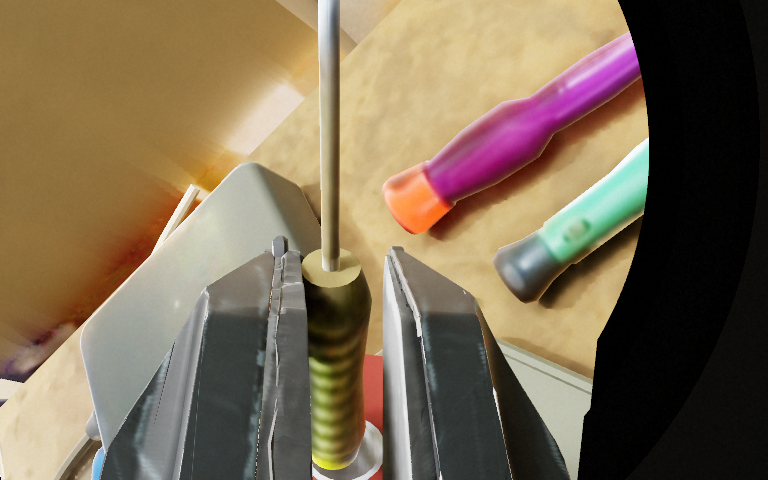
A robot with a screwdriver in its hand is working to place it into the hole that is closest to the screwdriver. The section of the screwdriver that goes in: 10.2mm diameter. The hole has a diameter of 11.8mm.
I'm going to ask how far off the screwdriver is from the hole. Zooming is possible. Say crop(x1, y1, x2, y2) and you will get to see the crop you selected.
crop(190, 240, 430, 480)
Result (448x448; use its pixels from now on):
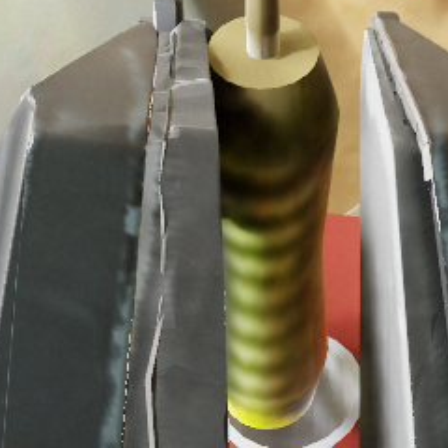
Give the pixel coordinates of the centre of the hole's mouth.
(287, 391)
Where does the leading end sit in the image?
(268, 390)
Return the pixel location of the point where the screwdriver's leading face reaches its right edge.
(317, 387)
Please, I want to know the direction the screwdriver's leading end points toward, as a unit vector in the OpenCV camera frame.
[-0.03, 0.76, 0.65]
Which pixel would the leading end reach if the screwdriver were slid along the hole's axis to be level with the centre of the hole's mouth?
(268, 393)
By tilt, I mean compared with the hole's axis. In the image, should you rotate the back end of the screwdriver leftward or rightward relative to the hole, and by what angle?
Leftward, 2°
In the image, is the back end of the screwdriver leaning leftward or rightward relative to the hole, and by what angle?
Rightward, 2°
